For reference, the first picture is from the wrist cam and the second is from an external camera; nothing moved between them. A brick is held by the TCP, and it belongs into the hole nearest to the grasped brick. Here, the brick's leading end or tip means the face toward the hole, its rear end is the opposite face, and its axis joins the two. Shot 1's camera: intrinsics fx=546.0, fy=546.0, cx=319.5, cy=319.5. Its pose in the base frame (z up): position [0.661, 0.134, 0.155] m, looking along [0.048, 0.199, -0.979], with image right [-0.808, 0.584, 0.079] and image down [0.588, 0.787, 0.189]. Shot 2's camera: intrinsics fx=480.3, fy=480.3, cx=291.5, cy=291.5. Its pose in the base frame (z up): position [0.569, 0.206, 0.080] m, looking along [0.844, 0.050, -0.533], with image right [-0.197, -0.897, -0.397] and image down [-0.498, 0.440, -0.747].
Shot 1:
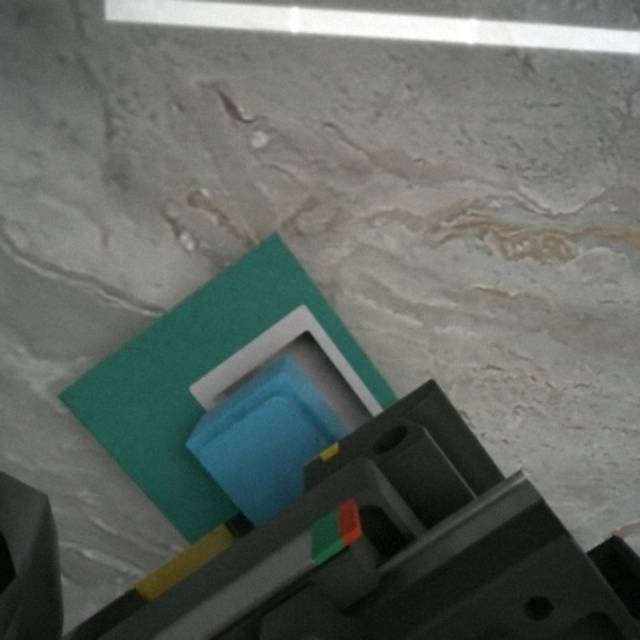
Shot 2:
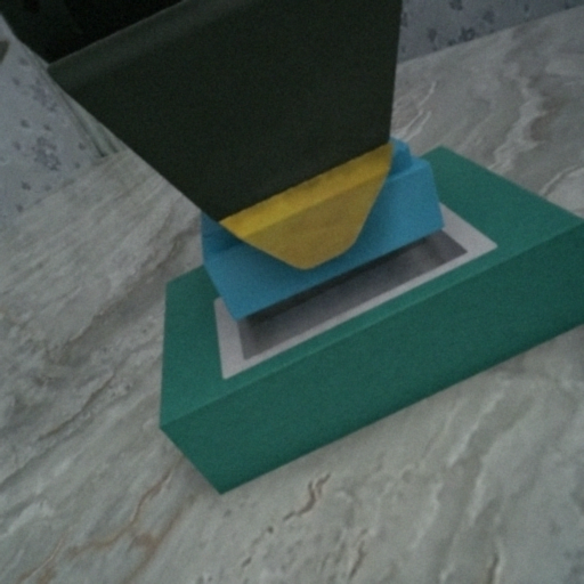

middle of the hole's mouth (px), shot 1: (326, 449)
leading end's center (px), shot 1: (311, 469)
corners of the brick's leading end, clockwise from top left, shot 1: (200, 417), (287, 352), (418, 518), (333, 576)
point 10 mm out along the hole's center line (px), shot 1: (329, 463)
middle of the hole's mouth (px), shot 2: (337, 276)
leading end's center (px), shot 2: (325, 253)
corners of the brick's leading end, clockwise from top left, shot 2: (225, 274), (400, 196), (446, 227), (233, 322)
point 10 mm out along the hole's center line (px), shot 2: (325, 250)
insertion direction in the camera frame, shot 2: [0.40, 0.75, 0.53]
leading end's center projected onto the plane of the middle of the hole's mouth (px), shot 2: (331, 267)
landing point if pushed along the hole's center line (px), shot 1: (310, 460)
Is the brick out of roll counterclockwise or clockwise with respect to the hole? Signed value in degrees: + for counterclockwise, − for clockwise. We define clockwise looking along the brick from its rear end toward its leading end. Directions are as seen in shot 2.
+1
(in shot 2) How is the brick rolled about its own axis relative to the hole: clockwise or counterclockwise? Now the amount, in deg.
1 degree counterclockwise
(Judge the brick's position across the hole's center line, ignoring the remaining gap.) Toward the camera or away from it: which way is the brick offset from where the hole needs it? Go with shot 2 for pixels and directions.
Away
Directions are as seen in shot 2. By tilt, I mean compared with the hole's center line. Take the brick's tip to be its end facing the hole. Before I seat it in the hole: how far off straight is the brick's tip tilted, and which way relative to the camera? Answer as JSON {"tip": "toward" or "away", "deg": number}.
{"tip": "toward", "deg": 4}
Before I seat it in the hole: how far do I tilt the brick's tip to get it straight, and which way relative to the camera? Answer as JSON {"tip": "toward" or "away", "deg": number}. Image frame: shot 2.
{"tip": "away", "deg": 4}
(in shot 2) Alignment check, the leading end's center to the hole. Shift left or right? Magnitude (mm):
0.3 mm right
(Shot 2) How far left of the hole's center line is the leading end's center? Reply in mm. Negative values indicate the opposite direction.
+0.3
